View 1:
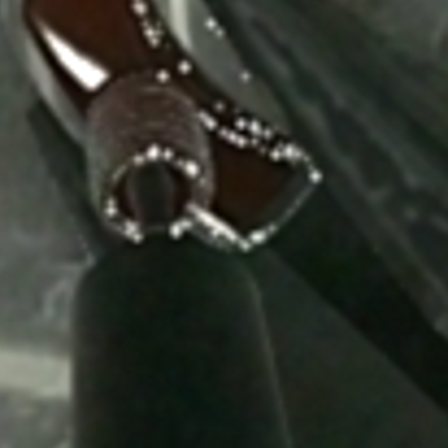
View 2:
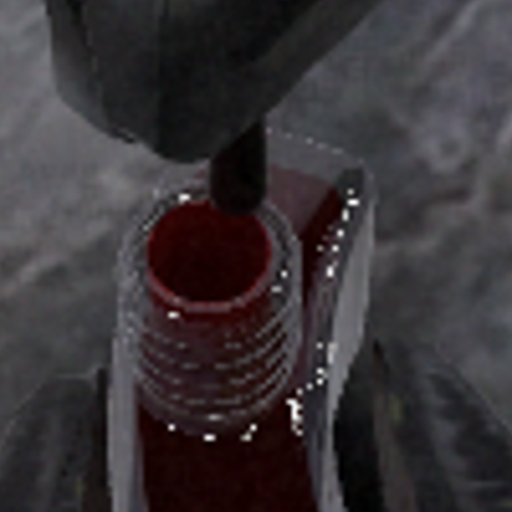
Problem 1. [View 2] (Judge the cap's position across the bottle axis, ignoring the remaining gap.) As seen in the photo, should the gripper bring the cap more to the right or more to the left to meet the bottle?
It should bring it more to the left.
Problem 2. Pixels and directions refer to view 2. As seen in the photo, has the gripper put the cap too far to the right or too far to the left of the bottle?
It has put it too far to the right.
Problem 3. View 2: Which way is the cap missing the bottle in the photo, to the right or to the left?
It's missing it to the right.
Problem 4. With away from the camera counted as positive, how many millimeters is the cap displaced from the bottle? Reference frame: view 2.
2.5 mm
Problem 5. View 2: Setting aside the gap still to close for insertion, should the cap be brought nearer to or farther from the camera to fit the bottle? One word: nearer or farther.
nearer
